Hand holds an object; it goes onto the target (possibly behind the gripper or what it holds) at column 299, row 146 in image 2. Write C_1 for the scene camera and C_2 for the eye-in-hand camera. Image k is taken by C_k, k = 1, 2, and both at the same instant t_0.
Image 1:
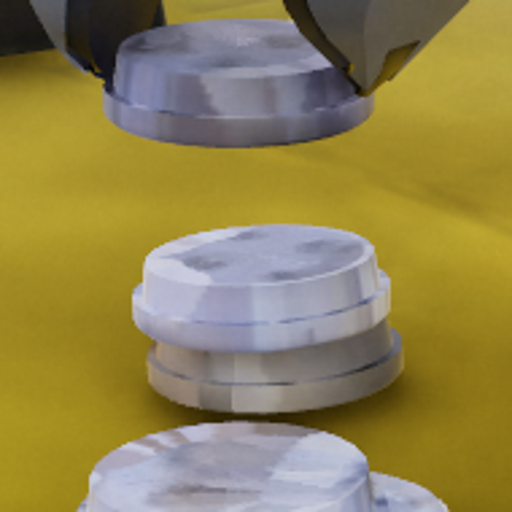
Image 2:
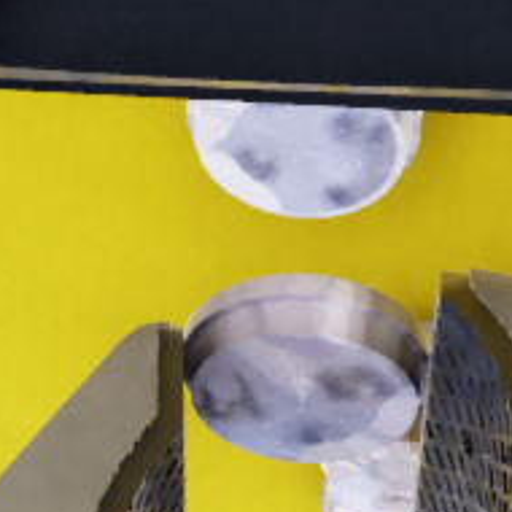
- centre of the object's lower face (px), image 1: [238, 113]
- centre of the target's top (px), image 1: [258, 253]
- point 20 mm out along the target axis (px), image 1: [249, 60]
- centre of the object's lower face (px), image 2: [305, 348]
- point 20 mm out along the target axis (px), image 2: [280, 291]
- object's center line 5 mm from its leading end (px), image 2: [303, 388]
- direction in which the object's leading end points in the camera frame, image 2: [0.10, -0.67, 0.73]
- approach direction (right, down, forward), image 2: [0.15, -0.66, 0.74]
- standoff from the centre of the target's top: 18 mm
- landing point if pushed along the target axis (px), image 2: [318, 223]
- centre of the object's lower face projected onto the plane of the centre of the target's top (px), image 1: [247, 288]

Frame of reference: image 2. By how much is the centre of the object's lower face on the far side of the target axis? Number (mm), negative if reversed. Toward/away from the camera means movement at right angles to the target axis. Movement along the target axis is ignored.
+12

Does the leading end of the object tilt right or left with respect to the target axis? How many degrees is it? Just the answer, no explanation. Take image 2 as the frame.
left, 3°

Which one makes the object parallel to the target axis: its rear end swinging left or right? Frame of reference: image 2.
left

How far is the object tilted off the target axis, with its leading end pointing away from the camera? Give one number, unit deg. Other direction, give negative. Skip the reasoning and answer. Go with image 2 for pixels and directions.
-1

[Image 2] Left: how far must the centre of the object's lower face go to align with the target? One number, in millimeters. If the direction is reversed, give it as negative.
+3

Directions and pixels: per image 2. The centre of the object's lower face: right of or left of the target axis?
right

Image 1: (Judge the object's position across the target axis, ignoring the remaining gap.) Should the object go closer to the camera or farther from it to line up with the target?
Farther

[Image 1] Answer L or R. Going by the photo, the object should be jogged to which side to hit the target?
R

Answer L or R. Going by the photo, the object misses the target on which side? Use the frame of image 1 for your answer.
L
